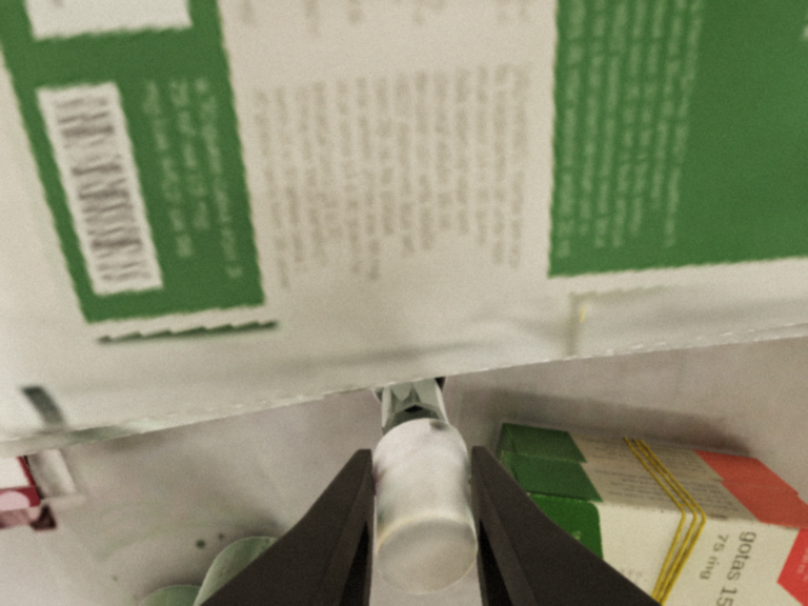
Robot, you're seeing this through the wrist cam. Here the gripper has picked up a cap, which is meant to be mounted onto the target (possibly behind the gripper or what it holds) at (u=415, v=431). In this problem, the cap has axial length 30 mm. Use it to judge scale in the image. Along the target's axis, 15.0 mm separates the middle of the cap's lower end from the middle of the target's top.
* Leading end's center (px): (419, 456)
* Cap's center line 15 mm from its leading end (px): (422, 501)
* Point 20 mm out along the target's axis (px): (420, 477)
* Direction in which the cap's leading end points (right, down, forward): [-0.02, -0.32, 0.95]
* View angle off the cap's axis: 35 deg
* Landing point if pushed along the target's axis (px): (416, 424)
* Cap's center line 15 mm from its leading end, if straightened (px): (423, 498)
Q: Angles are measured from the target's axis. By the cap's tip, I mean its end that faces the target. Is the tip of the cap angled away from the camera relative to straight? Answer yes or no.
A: no
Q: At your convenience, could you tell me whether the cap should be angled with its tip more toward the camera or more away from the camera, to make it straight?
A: Away
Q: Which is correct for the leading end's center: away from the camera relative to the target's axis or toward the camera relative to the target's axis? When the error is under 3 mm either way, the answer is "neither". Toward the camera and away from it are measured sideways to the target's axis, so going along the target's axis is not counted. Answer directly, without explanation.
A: neither
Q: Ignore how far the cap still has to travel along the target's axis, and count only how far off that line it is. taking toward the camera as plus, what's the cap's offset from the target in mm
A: +2 mm
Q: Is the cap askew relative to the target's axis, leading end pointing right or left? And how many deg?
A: Right, 1 deg
